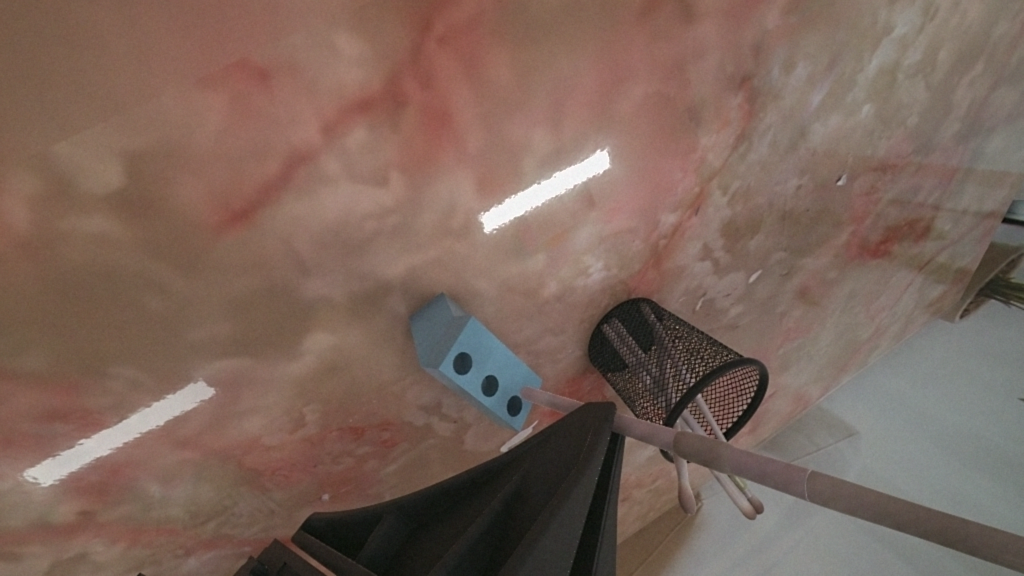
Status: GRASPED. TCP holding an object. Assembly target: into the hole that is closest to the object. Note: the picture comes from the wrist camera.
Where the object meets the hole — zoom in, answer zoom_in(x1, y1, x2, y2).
zoom_in(460, 320, 560, 420)
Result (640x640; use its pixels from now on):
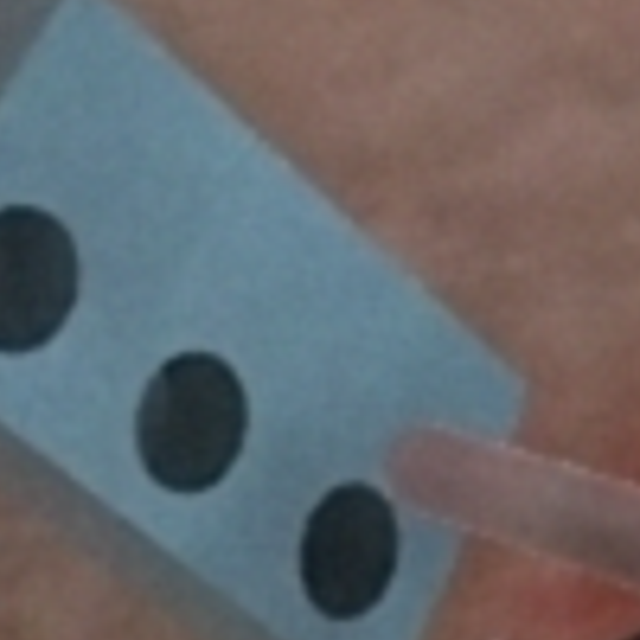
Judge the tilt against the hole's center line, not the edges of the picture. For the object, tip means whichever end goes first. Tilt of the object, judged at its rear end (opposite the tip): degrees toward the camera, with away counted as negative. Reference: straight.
4°
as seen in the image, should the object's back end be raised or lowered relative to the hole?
it should be raised.
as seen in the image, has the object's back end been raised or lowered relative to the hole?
it's been lowered.
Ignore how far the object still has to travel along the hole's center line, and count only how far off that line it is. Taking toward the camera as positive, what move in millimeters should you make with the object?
4.4 mm
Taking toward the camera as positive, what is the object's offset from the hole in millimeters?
-4.4 mm
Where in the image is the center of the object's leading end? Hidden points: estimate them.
(400, 459)
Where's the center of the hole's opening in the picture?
(192, 422)
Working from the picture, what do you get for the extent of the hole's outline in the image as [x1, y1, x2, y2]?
[135, 350, 247, 494]
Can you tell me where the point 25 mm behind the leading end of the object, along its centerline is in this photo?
(625, 533)
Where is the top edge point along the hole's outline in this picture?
(205, 350)
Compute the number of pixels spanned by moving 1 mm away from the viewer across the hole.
9.7
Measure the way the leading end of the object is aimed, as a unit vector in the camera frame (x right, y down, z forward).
[-0.58, 0.05, 0.82]
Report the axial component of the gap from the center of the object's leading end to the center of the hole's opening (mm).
20.5 mm
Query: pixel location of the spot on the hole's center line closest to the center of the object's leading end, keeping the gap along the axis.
(358, 452)
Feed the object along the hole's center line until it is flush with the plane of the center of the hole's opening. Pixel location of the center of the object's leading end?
(233, 429)
